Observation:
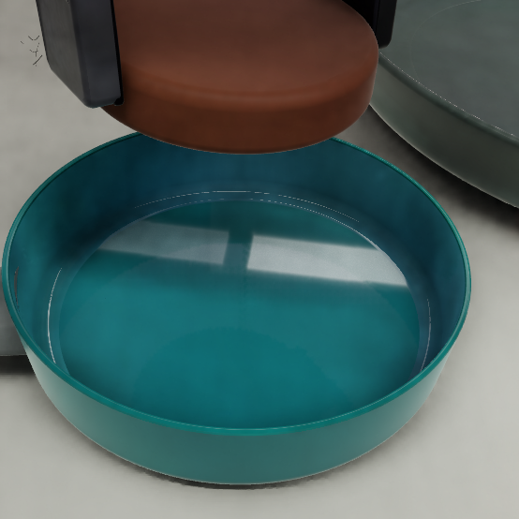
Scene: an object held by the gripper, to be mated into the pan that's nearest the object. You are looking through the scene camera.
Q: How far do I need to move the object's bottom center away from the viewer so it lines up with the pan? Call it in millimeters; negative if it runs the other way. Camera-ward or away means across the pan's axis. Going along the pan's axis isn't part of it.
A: -17.2

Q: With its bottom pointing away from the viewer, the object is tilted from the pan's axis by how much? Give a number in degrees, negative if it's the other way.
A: +0.4

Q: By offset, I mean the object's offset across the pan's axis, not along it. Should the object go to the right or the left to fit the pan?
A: It should go to the right.

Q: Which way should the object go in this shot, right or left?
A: It should go right.

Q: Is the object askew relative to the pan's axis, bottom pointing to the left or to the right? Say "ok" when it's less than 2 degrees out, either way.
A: ok

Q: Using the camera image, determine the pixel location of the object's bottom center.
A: [231, 76]

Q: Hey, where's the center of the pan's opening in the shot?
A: [249, 243]

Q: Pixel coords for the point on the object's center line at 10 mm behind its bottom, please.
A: [231, 34]

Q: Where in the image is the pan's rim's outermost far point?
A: [251, 122]

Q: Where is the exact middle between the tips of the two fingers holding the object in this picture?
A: [233, 81]

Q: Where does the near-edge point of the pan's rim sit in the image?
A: [247, 429]

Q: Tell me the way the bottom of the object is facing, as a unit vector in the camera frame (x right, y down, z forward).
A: [-0.15, 0.68, 0.72]

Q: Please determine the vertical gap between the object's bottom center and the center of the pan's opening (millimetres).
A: 35.2 mm
